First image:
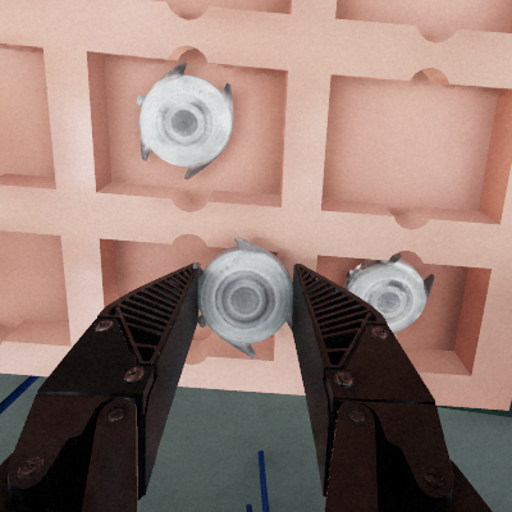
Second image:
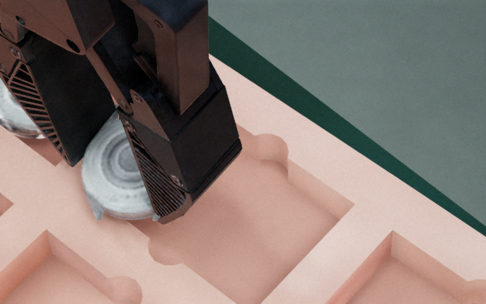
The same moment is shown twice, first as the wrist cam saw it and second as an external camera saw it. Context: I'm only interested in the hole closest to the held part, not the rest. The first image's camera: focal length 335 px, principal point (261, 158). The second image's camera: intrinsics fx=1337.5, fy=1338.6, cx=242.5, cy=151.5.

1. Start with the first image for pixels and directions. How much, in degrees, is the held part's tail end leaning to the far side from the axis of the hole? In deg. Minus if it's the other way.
-10
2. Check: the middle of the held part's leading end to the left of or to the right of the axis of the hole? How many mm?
Right, 24.2 mm
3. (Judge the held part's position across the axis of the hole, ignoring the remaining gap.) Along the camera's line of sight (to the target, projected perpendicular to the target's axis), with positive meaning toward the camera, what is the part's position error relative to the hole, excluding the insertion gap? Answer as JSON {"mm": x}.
{"mm": 17.7}
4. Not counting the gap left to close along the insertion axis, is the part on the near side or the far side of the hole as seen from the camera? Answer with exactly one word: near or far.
near
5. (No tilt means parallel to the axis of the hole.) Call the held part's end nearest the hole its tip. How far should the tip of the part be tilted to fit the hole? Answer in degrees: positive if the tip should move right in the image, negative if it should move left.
-2°
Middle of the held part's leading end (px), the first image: (246, 289)
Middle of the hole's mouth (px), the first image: (190, 302)
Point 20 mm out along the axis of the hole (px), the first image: (181, 332)
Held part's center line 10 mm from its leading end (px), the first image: (245, 300)
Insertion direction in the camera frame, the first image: [0.00, -0.23, 0.97]
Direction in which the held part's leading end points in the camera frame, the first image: [0.00, -0.05, 1.00]
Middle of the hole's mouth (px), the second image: (219, 197)
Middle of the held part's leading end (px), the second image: (140, 172)
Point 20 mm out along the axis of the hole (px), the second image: (216, 164)
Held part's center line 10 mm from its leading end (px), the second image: (134, 158)
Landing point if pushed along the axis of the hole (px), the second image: (142, 185)
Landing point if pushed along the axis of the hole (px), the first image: (246, 279)
